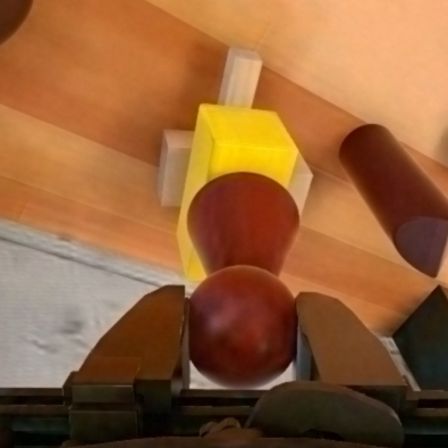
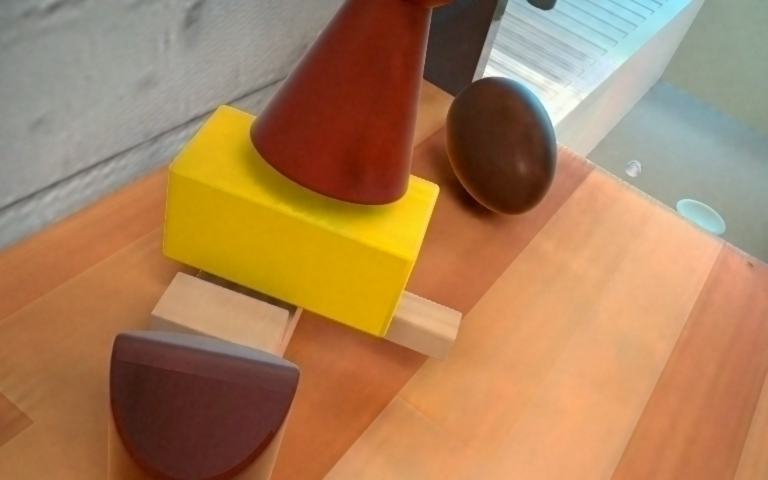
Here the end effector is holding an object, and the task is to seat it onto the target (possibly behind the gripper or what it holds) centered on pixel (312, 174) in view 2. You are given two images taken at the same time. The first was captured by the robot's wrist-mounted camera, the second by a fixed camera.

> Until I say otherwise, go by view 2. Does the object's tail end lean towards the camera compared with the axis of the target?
No
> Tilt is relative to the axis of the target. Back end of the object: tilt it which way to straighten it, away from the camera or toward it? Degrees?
Toward the camera, 13°
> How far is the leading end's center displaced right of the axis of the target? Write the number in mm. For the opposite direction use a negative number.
2.9
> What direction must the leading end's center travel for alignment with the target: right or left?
Left
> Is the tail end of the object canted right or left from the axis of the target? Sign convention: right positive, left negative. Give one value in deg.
7
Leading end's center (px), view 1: [243, 222]
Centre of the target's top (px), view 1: [239, 219]
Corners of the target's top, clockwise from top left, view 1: [214, 141], [300, 149], [260, 283], [185, 282]
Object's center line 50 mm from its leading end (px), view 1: [242, 313]
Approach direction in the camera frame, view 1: [-0.24, -0.60, 0.77]
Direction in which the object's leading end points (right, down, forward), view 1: [-0.02, -0.51, 0.86]
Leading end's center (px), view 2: [329, 160]
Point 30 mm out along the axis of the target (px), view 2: [339, 65]
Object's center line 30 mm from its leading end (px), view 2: [377, 40]
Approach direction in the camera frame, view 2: [-0.25, 0.71, 0.66]
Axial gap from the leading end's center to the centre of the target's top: 5.5 mm
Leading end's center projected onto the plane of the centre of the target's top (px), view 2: [324, 178]
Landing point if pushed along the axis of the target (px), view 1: [240, 213]
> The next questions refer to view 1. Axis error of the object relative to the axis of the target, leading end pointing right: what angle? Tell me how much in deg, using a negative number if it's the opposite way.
10
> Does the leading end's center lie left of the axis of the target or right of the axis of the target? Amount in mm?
Right, 0.9 mm
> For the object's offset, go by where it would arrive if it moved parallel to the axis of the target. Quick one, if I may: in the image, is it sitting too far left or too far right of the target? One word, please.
right
